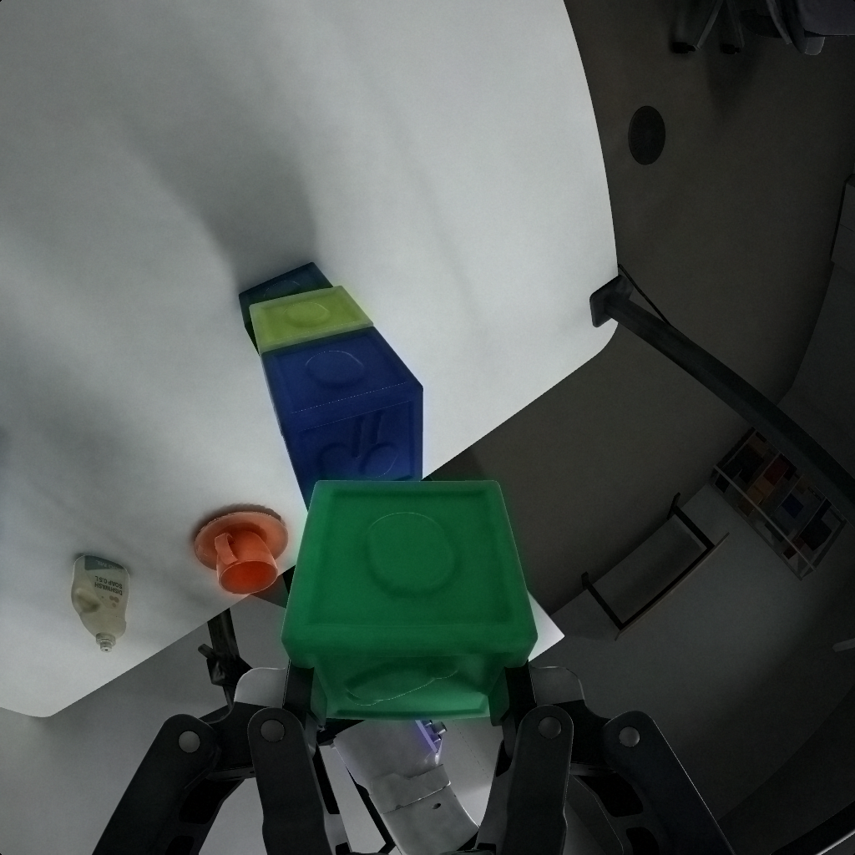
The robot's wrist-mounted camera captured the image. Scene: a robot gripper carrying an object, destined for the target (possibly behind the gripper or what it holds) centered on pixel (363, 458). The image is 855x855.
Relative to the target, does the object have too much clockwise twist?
Yes.
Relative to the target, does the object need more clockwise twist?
No.
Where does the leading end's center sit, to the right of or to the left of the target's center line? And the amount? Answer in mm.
left, 0.2 mm
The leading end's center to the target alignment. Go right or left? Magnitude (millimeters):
right, 0.2 mm
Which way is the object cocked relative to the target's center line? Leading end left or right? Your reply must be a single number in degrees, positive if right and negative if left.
20.8
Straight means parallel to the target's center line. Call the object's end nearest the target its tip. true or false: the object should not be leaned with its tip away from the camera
true
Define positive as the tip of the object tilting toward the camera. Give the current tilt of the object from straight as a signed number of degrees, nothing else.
-15.5
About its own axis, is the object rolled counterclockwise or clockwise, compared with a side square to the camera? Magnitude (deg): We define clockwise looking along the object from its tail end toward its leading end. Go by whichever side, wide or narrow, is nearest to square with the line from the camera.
clockwise, 0.5°
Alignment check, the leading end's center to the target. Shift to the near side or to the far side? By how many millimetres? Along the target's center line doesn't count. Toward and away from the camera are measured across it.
0.0 mm
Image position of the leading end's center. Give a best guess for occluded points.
(406, 540)
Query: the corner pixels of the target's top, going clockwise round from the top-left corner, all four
(283, 427), (426, 386), (423, 481), (310, 520)
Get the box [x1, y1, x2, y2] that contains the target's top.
[283, 386, 426, 520]
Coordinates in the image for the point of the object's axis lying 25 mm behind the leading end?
(407, 602)
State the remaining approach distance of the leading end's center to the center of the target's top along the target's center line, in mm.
41.2 mm
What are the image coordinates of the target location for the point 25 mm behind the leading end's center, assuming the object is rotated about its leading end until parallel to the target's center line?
(441, 601)
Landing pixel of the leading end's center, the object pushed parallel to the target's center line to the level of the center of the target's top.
(363, 458)
